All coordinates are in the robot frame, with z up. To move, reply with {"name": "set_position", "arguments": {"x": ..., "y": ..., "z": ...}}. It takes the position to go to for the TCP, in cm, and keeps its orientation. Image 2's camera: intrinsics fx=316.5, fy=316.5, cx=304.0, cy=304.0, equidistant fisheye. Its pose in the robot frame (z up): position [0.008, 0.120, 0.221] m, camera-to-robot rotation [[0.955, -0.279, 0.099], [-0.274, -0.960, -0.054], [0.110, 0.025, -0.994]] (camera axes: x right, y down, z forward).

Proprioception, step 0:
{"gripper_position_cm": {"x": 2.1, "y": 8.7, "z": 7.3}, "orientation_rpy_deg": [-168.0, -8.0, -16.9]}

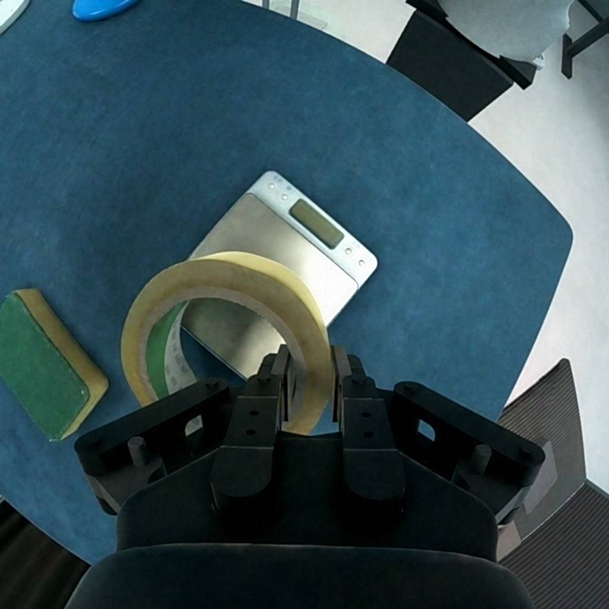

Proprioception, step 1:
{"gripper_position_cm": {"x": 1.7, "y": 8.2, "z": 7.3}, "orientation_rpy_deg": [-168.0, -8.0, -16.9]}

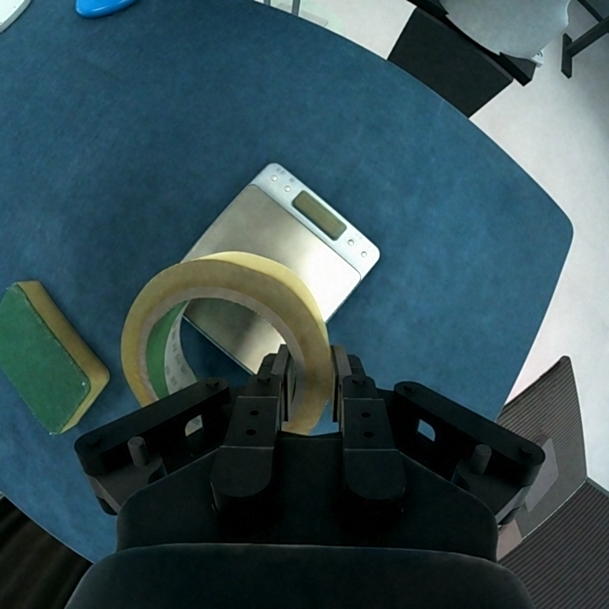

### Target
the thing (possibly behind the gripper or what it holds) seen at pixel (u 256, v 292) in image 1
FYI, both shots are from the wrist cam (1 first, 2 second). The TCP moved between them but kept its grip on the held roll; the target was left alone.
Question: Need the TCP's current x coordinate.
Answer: 1.7 cm
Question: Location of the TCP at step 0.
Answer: {"x": 2.1, "y": 8.7, "z": 7.3}
